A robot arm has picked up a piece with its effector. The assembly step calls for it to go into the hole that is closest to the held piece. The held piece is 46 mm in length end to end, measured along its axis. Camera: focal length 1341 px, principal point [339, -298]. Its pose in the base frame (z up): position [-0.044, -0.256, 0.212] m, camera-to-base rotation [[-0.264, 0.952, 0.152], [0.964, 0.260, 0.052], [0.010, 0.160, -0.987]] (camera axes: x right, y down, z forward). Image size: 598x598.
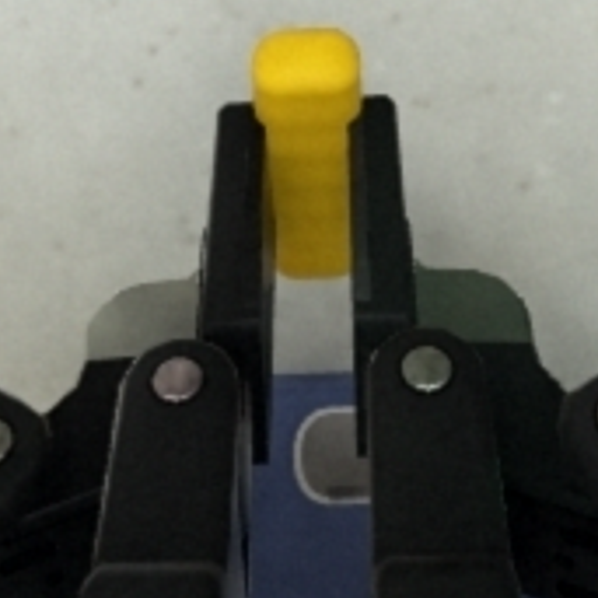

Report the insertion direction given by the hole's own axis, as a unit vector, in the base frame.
[0.84, 0.25, -0.48]
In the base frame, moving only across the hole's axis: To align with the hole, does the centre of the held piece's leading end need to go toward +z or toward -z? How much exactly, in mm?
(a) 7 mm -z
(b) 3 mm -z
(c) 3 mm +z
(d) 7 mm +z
d
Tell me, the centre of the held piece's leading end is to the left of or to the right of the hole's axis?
Left
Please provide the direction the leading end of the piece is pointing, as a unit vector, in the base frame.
[0.86, 0.26, -0.45]
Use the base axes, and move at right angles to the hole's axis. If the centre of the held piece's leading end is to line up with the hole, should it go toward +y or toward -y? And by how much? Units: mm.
+y, 6 mm
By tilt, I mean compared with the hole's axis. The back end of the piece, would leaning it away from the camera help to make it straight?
No
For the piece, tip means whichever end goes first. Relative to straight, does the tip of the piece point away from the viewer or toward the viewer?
toward
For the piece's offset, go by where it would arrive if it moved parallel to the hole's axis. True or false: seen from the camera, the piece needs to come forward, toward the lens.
True
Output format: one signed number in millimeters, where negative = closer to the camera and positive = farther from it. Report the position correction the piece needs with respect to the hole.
-8
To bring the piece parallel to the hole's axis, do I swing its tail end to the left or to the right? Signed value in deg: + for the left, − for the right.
0
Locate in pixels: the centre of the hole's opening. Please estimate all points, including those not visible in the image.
[355, 454]
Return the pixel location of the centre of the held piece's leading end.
[316, 258]
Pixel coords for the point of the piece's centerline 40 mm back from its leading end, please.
[307, 76]
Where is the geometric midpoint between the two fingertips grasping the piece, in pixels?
[310, 150]
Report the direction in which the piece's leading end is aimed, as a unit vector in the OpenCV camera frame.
[0.02, 0.81, 0.58]
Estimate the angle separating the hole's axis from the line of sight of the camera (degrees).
23°
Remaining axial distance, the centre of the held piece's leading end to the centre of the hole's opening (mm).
43 mm
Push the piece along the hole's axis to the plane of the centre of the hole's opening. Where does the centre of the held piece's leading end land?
[322, 400]
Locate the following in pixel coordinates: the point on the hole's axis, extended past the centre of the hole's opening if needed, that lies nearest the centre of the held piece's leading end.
[353, 313]
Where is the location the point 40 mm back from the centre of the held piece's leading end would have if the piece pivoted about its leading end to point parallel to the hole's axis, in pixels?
[308, 85]
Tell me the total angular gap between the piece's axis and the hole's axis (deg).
2°
